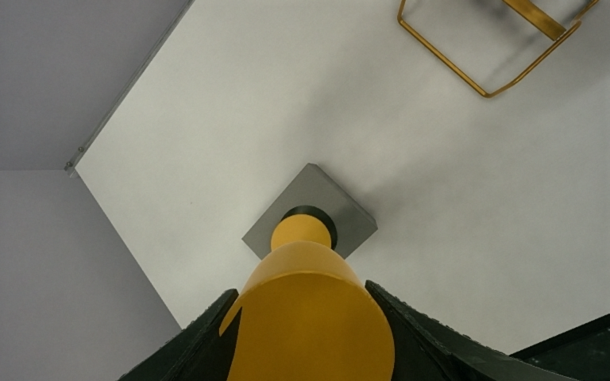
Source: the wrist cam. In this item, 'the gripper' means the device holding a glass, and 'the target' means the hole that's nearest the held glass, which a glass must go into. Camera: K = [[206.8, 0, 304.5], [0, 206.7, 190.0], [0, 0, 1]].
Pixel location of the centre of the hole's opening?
[306, 235]

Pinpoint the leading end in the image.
[301, 243]

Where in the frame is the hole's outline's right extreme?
[337, 237]

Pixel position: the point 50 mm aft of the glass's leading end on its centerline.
[301, 259]

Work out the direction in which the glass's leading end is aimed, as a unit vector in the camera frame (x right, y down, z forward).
[-0.03, -0.06, 1.00]

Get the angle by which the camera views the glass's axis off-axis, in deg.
18°

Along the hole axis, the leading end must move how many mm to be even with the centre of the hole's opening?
Unclear from this far: roughly 1 to 29 mm. A closer look would help.

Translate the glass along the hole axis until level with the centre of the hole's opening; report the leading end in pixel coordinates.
[304, 240]

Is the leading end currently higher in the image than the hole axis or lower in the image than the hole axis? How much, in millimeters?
Lower, 7.0 mm

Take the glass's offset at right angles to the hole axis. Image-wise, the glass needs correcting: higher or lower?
Higher

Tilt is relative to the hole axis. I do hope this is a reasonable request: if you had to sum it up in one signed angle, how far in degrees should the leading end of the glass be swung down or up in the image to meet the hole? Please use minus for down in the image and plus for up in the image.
+2°

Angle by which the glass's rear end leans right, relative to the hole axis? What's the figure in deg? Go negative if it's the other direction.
17

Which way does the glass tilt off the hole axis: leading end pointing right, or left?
Left
